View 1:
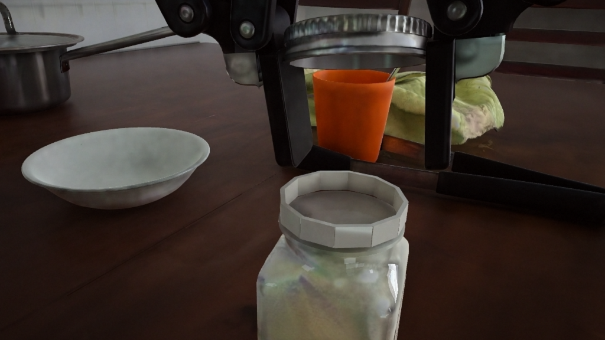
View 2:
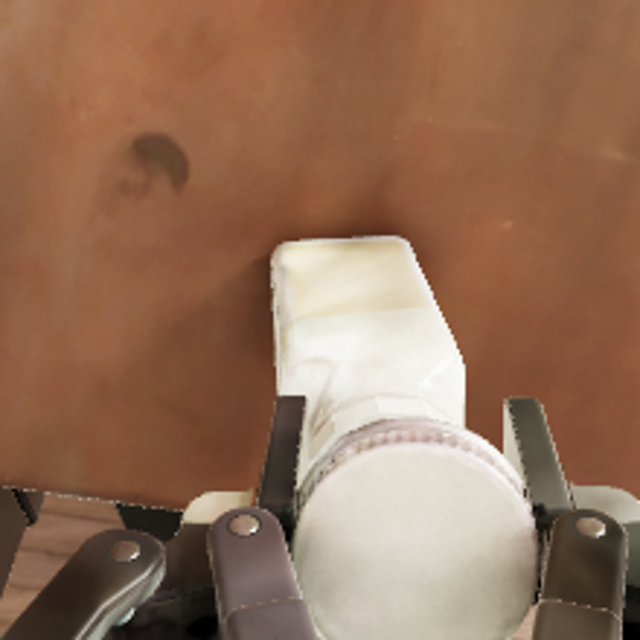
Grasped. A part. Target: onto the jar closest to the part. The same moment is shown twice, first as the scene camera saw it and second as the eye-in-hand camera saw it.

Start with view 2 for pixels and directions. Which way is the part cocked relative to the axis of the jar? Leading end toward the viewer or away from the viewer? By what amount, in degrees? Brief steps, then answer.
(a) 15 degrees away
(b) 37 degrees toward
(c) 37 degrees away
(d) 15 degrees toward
If it were straight, the part would be seen about 38° from end-on
It's seen about 23° from end-on
Its rear end leans 38 - 23 = 15° toward the viewer, so its leading end points away from the viewer
Answer: a
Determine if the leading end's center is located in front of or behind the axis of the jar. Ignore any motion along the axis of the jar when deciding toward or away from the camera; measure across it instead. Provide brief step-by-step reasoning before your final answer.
View 2: leading end at x=411, y=537, jar at x=390, y=489
View 1: leading end at x=356, y=63, jar at x=342, y=194
Let g be the gap along the axis, d the offset away from view 2's camera, and s the offset to the right in view 2
s ≈ 1.7 mm
In view 2 it looks 9.0 mm out along the axis: 0.58 g + 0.82 d - 0.01 s = 9.0
In view 1 it looks 39.4 mm out along the axis: 0.9 g - 0.44 d + 0.01 s = 39.4
Solving: g = 36.5 mm, d = -14.8 mm
Answer: in front
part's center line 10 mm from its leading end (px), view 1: x=356, y=29
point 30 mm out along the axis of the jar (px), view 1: x=349, y=96
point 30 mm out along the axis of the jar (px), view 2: x=413, y=581
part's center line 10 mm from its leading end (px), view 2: x=415, y=562
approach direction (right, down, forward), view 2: [-0.09, -0.33, 0.94]
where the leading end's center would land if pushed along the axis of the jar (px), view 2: x=383, y=430
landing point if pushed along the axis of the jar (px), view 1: x=348, y=175
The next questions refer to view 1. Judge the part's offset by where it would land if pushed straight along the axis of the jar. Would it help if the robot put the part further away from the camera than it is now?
No
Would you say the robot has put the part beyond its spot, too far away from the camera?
Yes
